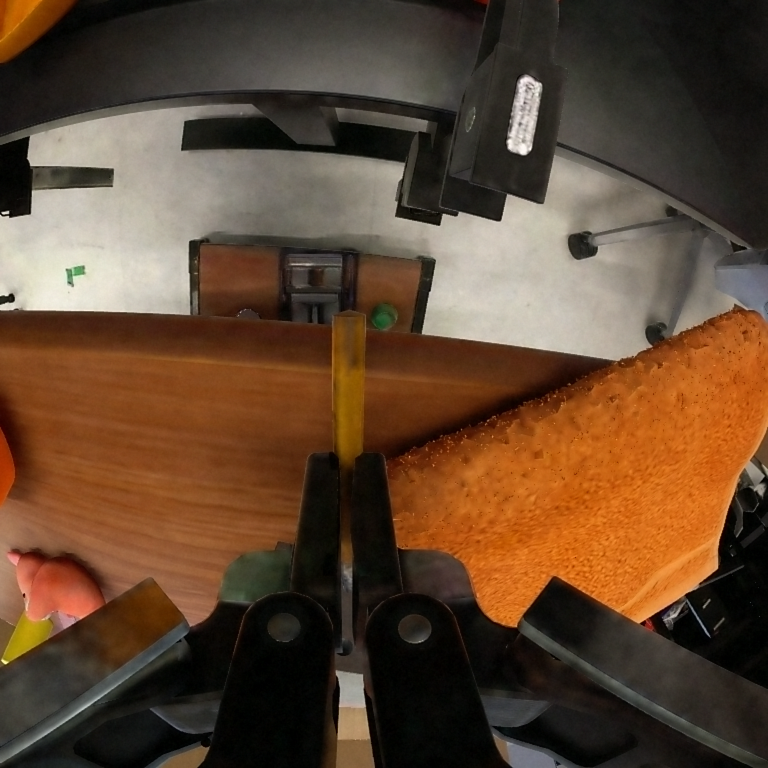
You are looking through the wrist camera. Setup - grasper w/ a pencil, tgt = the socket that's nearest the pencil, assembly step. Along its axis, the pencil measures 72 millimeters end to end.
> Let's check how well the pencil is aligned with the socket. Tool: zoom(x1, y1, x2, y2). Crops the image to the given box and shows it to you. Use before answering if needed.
zoom(230, 480, 440, 690)
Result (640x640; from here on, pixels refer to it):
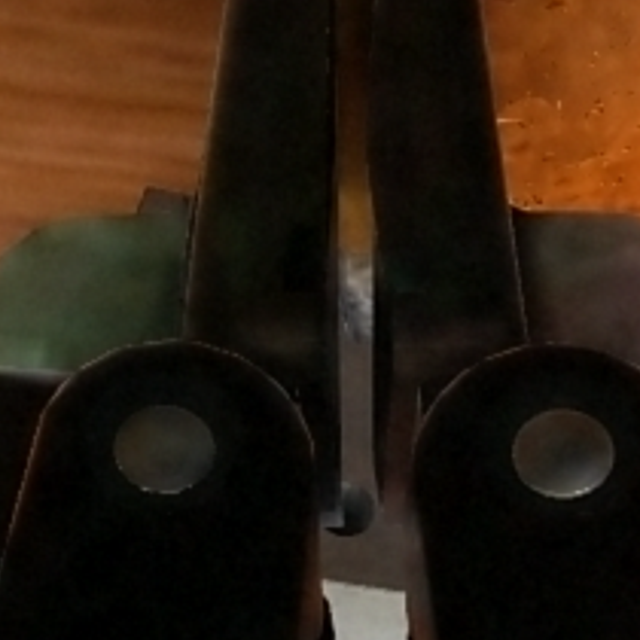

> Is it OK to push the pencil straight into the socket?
Not yet. Tilt the pencil's tail end 5° right and 9° towards the camera, pivoting on its leading end. Move the pencil 3.5 mm towards the camera. Then slide it straight in.

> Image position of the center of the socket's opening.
x=344, y=509

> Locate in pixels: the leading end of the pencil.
x=364, y=331

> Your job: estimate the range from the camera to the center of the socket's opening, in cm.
13.6 cm

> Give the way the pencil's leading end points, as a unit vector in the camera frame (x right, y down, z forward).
[-0.04, 0.95, 0.30]

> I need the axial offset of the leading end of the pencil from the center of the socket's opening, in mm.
33.2 mm

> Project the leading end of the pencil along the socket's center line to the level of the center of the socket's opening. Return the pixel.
x=346, y=482

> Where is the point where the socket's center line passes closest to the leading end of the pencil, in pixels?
x=362, y=363

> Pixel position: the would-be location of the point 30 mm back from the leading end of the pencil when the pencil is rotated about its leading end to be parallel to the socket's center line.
x=392, y=109
